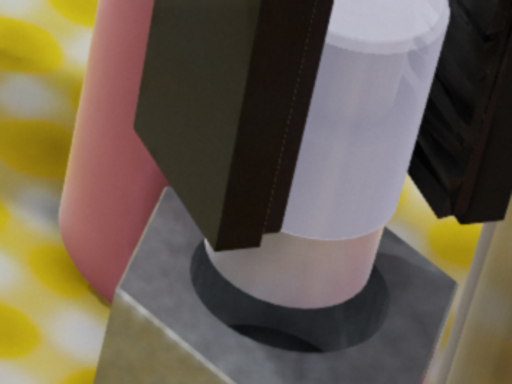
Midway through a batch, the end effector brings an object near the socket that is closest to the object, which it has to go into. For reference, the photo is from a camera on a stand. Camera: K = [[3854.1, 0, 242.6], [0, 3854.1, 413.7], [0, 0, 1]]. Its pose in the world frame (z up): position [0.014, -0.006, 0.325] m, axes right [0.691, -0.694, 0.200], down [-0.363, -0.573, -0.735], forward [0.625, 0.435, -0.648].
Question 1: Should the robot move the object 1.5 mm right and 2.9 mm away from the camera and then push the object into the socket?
Not yet. That move goes the wrong way. Shift the object 1.5 mm right and 2.9 mm toward the camera. Then guide it straight in.
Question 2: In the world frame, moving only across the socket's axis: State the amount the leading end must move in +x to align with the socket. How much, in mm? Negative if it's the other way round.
-1.6
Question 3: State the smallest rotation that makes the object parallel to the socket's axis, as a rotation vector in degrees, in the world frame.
[0, 0, 0]
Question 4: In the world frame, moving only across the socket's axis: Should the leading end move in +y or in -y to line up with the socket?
-y
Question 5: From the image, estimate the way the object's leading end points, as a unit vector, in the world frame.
[0.01, 0.00, -1.00]
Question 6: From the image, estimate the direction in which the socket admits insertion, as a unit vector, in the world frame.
[0.00, 0.00, -1.00]
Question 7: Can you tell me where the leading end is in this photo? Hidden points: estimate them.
(288, 252)
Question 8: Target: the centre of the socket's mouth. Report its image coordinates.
(290, 284)
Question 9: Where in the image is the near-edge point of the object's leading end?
(273, 303)
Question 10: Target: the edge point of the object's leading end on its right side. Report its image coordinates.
(369, 274)
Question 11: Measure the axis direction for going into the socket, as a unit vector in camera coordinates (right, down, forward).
[-0.20, 0.73, 0.65]
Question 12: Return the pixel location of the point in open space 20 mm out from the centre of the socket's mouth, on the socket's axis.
(321, 170)
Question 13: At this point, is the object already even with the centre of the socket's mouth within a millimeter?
No
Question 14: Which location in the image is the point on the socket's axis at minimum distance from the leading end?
(294, 267)
